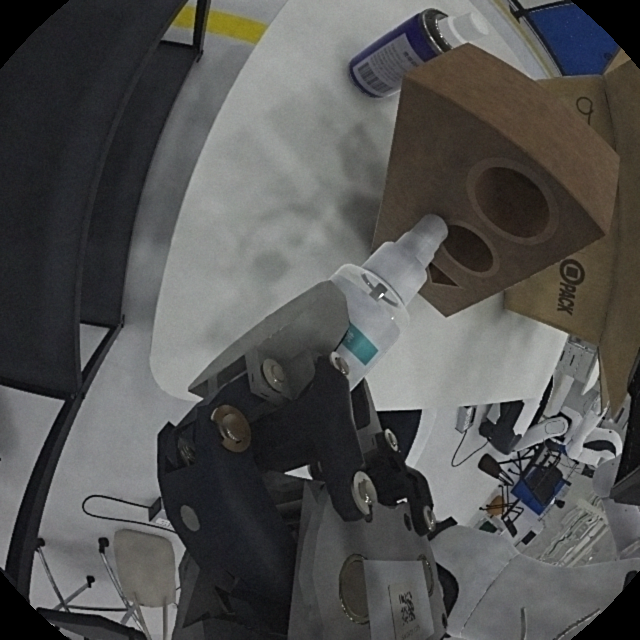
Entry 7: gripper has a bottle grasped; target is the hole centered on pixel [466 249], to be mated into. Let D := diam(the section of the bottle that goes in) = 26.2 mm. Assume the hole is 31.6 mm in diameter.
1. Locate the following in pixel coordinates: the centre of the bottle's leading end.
(437, 224)

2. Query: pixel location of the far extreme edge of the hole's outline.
(455, 260)

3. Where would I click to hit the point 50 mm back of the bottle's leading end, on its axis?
(373, 297)

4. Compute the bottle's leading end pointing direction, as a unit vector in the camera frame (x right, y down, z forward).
[0.68, -0.74, 0.05]

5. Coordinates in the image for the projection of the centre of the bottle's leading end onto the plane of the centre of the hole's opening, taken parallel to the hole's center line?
(439, 221)

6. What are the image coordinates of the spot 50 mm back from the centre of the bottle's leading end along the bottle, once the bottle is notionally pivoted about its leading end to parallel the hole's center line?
(374, 298)

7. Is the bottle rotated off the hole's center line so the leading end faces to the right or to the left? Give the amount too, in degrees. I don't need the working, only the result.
Right, 1°

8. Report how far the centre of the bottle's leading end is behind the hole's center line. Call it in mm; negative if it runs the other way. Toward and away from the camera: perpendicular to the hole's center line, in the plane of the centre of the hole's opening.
-4.0

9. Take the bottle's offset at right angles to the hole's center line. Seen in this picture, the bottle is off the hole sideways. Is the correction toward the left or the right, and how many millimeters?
Toward the right, 19.1 mm

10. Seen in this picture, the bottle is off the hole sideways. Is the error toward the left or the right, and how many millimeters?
Toward the left, 19.1 mm
